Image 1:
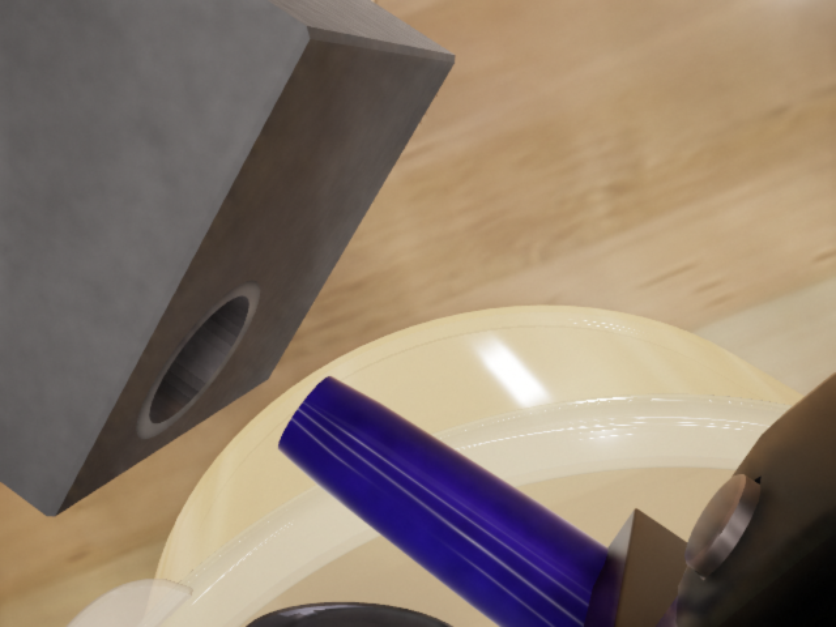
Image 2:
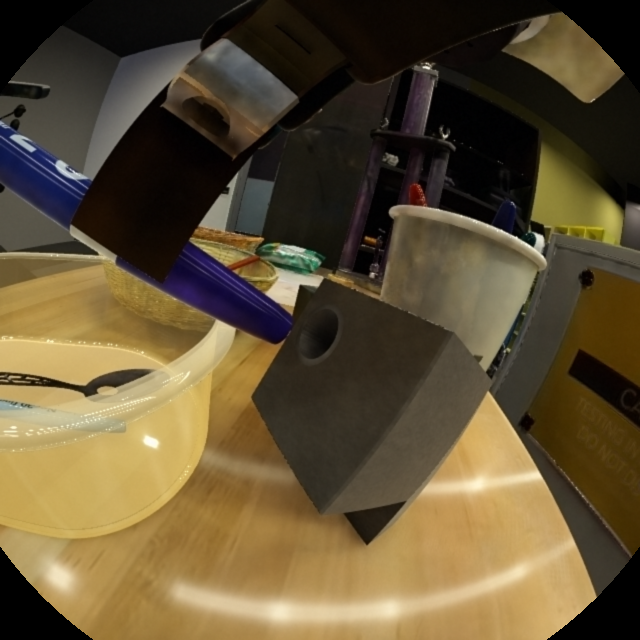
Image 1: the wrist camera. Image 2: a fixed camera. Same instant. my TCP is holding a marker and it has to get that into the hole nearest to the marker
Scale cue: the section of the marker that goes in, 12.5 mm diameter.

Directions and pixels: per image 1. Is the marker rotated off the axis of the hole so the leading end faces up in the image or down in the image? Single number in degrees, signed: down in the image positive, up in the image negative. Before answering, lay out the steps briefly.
Leading end at (305, 413)
30 mm back along its center line: (546, 582)
If it were straight, that would be at (544, 582)
The difference has a component of 1.3 px up in the image
At about 10.06 px/mm, that's 1.3 / 10.06 = 0.1 mm
Its back end leans asin(0.1 / 30) = 0° that way
=> 0
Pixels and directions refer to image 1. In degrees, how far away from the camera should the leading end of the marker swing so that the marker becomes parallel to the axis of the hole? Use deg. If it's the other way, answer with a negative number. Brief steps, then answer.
If it were straight, the marker would be seen about 82° from end-on
It's seen about 79° from end-on
Its back end leans 82 - 79 = 3° towards the camera, so its leading end points away from the camera
=> -3
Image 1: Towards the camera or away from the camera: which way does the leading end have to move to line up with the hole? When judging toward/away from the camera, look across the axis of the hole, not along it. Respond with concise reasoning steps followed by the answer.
Image 1: leading end at (305, 413), hole at (201, 359)
Image 2: leading end at (280, 328), hole at (317, 333)
Let g be the gap along the axis, d the offset away from image 1's camera, and s the offset downward in image 1
s ≈ -1.7 mm
In image 1 it looks 11.9 mm out along the axis: 0.97 g + 0.26 d = 11.9
In image 2 it looks 3.6 mm across the axis (down is positive): 0.84 d - 0.54 s = 3.6
Solving: g = 11.4 mm, d = 3.2 mm
=> Towards
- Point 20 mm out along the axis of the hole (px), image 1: (359, 473)
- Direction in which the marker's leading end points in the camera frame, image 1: [-0.82, -0.55, 0.15]
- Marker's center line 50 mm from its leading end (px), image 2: (107, 223)
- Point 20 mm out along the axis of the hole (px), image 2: (261, 302)
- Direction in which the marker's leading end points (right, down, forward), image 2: [0.66, 0.44, 0.61]
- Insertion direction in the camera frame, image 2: [0.70, 0.42, 0.59]
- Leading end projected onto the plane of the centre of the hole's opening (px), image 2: (311, 344)
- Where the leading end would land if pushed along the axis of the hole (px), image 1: (217, 350)
